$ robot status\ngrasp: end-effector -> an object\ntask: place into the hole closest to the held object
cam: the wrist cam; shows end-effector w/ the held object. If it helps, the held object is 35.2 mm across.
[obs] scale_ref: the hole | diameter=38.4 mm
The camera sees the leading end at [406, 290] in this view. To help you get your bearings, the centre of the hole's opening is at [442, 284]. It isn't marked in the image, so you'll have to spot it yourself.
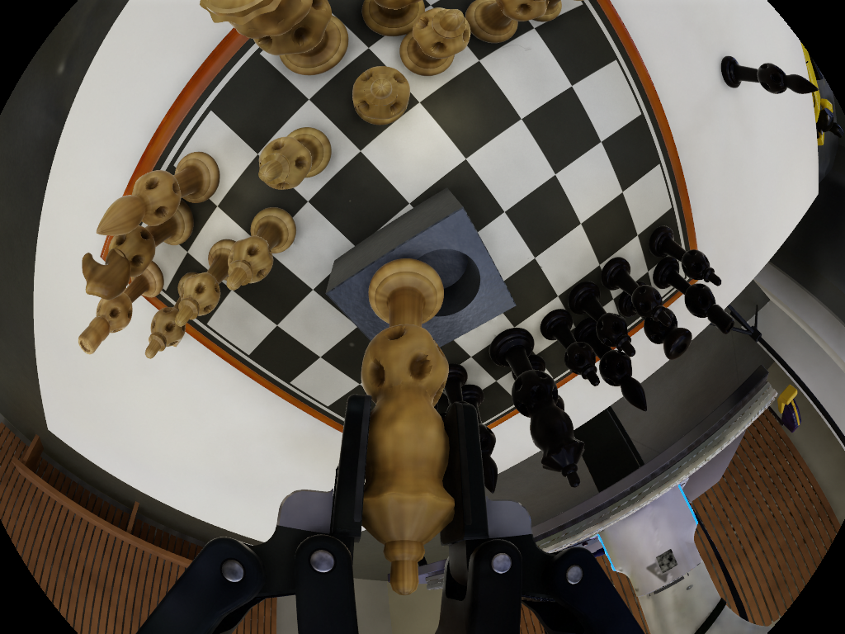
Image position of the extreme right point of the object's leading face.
[442, 283]
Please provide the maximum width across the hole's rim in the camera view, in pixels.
78 px
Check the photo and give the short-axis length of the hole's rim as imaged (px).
66 px
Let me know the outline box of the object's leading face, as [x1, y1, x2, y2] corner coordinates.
[369, 257, 442, 320]
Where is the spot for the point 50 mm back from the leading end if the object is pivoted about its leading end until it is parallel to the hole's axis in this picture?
[417, 364]
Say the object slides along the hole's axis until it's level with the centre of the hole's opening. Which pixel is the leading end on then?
[405, 285]
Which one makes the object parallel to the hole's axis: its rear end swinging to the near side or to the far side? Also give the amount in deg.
far side, 1°
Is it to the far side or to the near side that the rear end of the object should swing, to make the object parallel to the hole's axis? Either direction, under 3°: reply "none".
none
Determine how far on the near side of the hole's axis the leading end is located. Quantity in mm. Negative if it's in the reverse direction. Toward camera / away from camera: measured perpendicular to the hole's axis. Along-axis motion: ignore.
4
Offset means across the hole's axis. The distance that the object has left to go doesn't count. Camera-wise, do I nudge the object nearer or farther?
farther
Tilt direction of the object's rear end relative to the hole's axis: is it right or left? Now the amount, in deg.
left, 4°
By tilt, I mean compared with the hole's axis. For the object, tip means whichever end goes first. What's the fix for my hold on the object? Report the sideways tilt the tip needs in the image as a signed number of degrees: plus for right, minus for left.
-4°
